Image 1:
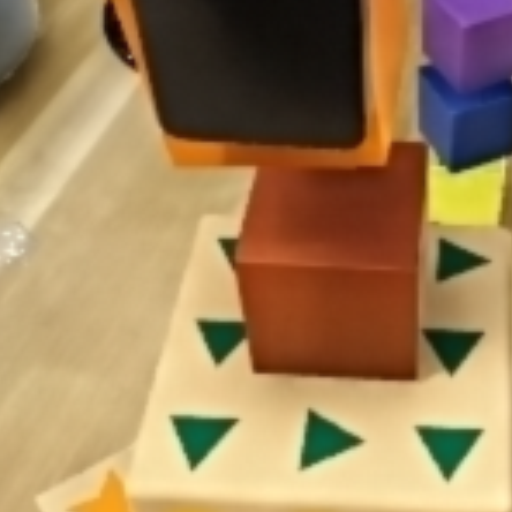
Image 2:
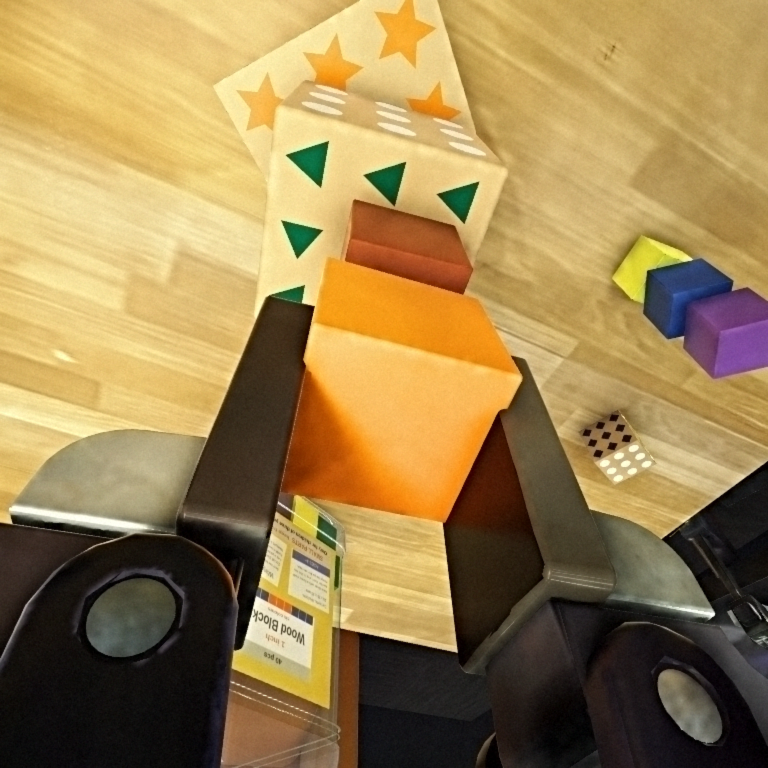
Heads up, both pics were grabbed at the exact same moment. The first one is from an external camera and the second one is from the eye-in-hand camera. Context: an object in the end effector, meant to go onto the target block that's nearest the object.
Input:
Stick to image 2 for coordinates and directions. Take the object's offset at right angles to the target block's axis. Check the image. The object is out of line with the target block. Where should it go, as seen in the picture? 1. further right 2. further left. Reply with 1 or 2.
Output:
1

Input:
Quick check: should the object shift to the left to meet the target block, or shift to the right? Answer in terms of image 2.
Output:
It should shift to the right.

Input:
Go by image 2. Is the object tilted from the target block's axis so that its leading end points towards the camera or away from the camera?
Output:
away

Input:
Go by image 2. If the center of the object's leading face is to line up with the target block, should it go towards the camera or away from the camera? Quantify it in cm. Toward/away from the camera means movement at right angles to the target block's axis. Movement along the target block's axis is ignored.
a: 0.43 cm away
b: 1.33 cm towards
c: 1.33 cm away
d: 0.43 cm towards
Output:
a

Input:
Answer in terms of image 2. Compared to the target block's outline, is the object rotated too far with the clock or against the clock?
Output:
with

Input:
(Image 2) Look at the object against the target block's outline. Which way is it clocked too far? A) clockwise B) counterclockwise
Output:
A

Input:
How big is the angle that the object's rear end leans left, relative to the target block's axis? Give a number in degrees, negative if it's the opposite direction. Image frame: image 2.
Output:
-1.2
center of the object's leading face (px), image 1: [298, 97]
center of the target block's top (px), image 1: [336, 196]
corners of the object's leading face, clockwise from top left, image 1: [223, 37], [410, 34], [386, 168], [172, 169]
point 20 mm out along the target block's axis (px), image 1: [328, 85]
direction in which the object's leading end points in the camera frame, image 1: [0.09, 0.71, 0.69]
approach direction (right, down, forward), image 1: [-0.02, 0.72, 0.69]
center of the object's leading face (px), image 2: [382, 346]
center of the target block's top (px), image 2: [396, 307]
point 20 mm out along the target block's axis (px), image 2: [402, 361]
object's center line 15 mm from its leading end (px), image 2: [386, 394]
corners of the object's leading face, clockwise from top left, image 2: [326, 255], [479, 298], [427, 421], [293, 390]
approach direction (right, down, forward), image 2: [-0.03, -0.60, 0.80]
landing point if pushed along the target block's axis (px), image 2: [379, 290]
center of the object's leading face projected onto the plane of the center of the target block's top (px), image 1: [310, 218]

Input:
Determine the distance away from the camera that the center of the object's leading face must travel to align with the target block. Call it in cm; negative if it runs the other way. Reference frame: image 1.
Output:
0.38

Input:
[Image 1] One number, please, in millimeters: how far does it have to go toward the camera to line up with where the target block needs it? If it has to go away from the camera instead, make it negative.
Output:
-3.8 mm
